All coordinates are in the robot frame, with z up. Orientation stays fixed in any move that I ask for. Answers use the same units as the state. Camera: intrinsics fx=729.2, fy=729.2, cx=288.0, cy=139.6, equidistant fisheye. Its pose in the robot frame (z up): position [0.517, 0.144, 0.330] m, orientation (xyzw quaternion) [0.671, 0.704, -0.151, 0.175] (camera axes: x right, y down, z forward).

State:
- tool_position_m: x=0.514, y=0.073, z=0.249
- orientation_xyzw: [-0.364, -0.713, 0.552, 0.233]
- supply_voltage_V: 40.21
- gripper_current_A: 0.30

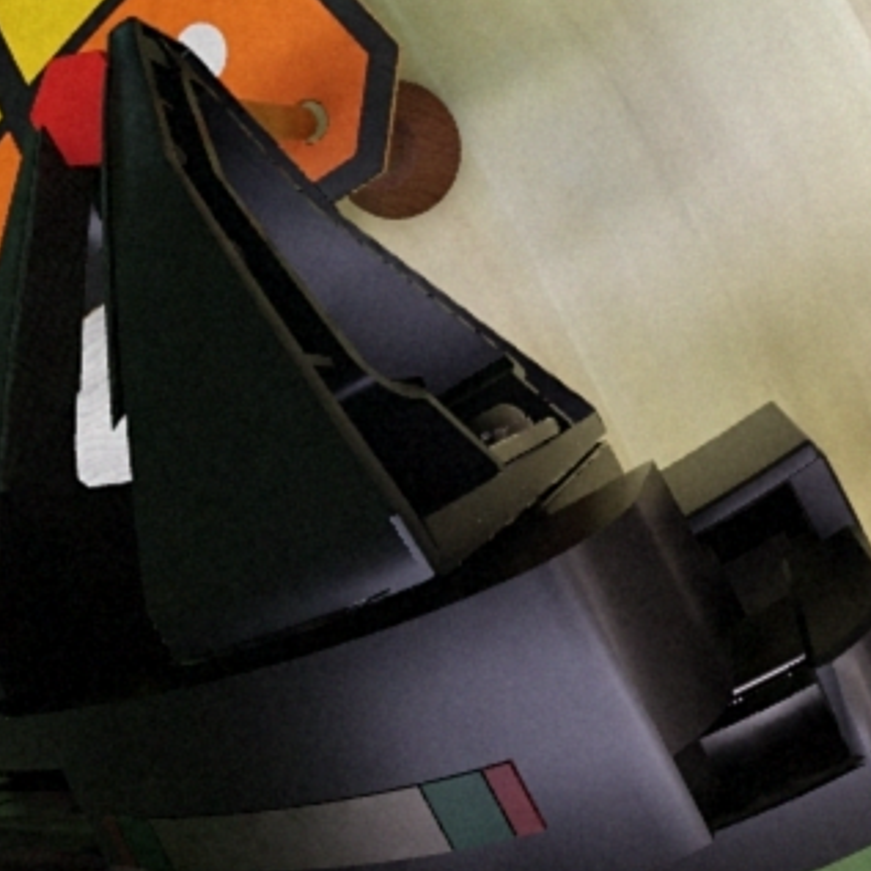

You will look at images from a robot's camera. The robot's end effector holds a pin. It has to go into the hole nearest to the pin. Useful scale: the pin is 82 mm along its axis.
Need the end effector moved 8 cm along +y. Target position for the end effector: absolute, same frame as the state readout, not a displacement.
x=0.514, y=0.153, z=0.249
